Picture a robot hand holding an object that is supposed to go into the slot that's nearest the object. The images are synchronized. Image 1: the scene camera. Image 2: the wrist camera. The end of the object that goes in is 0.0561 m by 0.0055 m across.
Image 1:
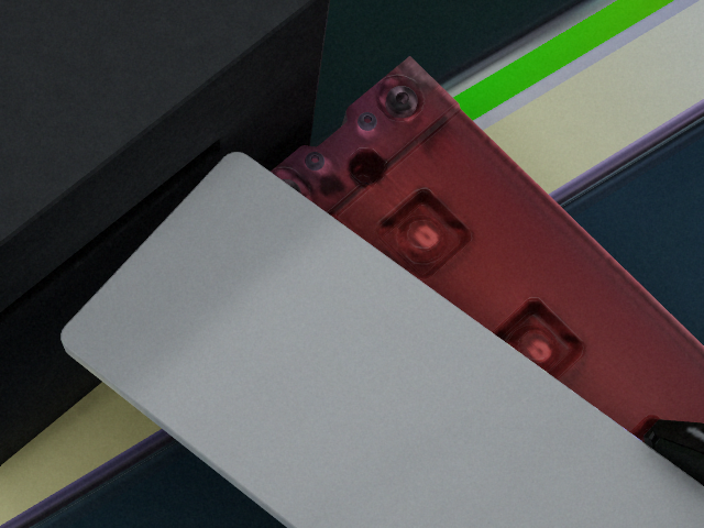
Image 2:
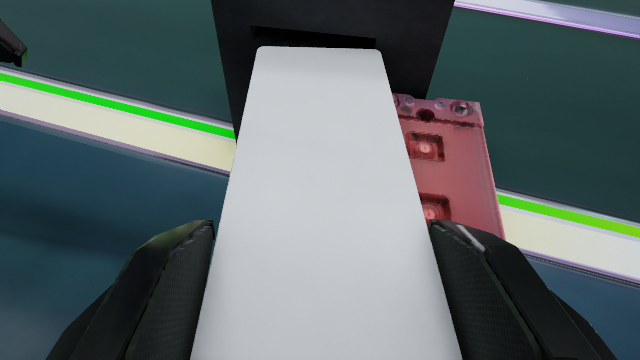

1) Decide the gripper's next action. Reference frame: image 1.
Swing the object's rear end 9° to the left and 5° away from the viewer, pivoting on its leading end. Shift the object 3 mm to the left and 3 mm toward the viewer. Then guide it straight in.
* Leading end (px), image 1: (147, 243)
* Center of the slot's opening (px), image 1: (112, 231)
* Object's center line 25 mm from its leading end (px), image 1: (239, 313)
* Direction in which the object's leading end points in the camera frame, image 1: [-0.78, -0.57, 0.27]
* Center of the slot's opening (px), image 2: (312, 39)
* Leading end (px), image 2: (319, 52)
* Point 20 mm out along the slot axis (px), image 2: (305, 64)
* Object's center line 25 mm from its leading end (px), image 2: (319, 80)
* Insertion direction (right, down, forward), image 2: [0.13, -0.76, 0.63]
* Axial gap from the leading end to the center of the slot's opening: 6 mm
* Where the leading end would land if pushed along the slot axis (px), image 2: (320, 45)
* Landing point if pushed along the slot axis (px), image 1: (128, 223)

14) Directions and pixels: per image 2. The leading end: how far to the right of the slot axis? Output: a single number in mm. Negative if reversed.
+4

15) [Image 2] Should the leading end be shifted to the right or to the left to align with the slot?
Left
